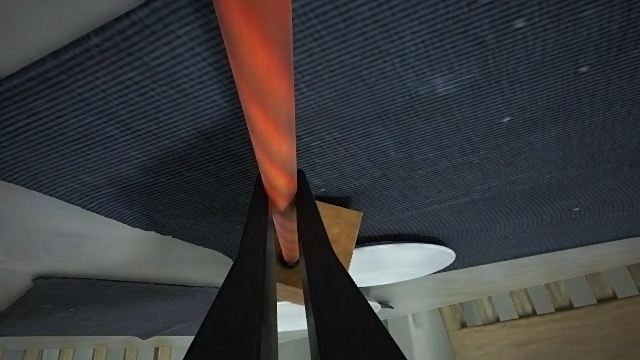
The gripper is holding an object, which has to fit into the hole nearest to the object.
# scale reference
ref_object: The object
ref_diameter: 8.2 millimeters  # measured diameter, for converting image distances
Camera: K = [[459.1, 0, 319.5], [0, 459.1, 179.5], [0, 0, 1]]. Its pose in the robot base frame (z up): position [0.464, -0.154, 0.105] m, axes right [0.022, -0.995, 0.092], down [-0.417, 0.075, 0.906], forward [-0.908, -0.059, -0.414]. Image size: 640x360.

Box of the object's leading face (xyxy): [283, 247, 299, 263]
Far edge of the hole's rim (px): (287, 248)
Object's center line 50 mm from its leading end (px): (288, 238)
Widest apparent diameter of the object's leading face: 16 px
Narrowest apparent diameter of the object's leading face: 16 px
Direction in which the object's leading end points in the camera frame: [-0.04, 0.29, 0.96]
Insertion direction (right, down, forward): [-0.02, 0.42, 0.91]
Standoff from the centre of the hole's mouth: 3.6 mm
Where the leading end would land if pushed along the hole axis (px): (291, 257)

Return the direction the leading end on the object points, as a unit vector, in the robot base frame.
[-0.99, 0.00, -0.13]

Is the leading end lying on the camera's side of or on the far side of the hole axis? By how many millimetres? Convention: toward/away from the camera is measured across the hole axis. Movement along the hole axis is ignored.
Far side, 0.1 mm

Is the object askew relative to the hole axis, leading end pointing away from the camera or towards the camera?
Away

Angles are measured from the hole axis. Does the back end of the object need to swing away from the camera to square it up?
Yes
